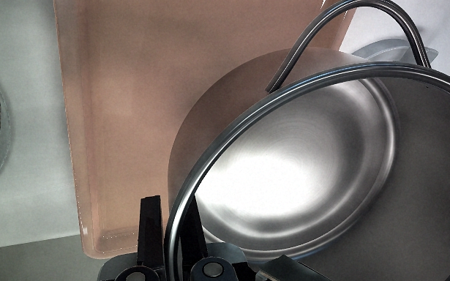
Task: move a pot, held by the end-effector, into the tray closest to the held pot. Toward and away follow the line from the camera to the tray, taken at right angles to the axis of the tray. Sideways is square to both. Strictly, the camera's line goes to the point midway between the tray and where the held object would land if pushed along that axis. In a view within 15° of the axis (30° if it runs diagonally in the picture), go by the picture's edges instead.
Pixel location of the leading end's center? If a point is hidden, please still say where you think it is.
(286, 166)
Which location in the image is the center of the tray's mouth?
(207, 135)
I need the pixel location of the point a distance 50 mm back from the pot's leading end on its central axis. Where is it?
(337, 233)
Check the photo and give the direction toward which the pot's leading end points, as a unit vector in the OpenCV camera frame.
[-0.19, -0.42, 0.89]
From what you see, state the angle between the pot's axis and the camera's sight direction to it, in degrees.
36 deg
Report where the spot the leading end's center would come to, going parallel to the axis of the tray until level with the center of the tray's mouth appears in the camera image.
(238, 100)
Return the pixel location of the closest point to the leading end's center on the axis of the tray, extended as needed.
(247, 204)
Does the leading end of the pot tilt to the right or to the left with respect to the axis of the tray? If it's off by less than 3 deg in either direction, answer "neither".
neither
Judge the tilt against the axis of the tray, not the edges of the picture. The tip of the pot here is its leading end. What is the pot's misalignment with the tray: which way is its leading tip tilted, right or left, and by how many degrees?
Right, 2 degrees
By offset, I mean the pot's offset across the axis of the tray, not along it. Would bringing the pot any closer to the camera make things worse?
Yes
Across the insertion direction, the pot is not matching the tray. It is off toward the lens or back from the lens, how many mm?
Toward the lens, 10.3 mm.
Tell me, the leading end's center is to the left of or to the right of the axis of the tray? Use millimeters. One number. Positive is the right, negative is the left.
26.0
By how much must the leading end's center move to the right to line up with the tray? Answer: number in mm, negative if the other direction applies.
-26.0
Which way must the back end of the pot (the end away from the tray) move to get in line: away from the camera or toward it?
Away from the camera
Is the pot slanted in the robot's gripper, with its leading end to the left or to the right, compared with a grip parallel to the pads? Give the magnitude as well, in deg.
Left, 2 deg
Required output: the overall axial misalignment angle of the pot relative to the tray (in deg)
23 deg
